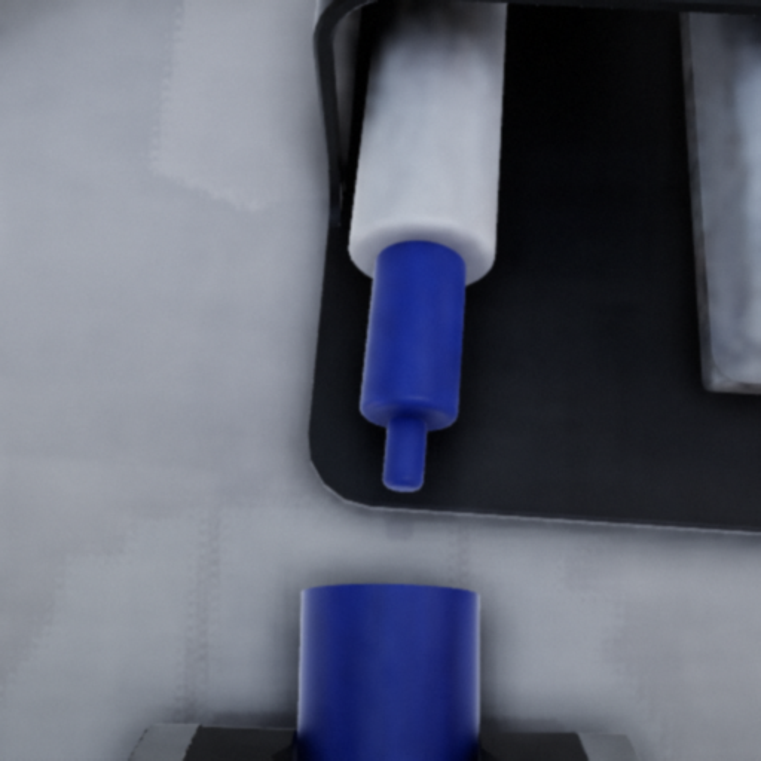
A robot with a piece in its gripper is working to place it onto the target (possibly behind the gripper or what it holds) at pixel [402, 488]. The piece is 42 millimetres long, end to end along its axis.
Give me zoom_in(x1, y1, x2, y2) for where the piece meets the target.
zoom_in(200, 331, 630, 761)
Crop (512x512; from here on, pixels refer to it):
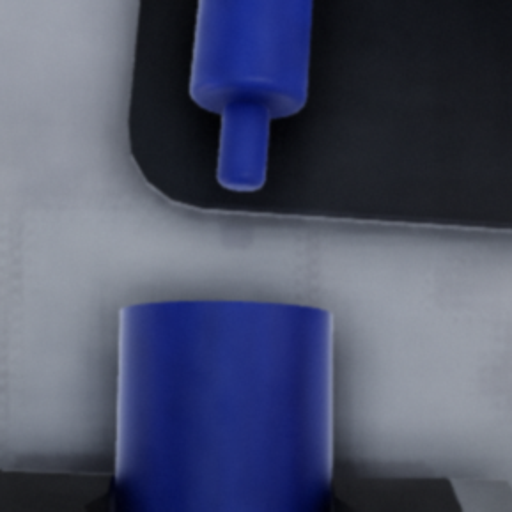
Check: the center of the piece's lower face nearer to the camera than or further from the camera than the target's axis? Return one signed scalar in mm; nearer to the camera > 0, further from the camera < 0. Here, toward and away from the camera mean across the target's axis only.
-3
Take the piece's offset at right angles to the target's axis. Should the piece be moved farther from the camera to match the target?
No
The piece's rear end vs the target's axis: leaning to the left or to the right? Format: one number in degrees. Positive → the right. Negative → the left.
3
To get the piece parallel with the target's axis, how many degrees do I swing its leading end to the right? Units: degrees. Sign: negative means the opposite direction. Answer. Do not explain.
3
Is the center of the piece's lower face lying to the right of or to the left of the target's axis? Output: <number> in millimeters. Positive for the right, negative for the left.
-1
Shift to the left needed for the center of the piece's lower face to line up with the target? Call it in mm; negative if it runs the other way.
-1
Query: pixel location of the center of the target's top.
(240, 187)
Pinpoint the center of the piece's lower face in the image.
(226, 313)
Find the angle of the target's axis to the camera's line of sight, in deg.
77
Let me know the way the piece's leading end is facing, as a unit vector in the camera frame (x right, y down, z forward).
[0.02, -0.94, 0.35]
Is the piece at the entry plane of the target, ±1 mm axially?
No
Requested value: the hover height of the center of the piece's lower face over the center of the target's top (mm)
11
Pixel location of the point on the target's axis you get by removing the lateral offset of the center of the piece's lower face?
(232, 310)
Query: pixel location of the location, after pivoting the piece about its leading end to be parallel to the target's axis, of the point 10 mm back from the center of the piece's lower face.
(218, 432)
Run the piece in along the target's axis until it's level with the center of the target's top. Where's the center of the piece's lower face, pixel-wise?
(234, 194)
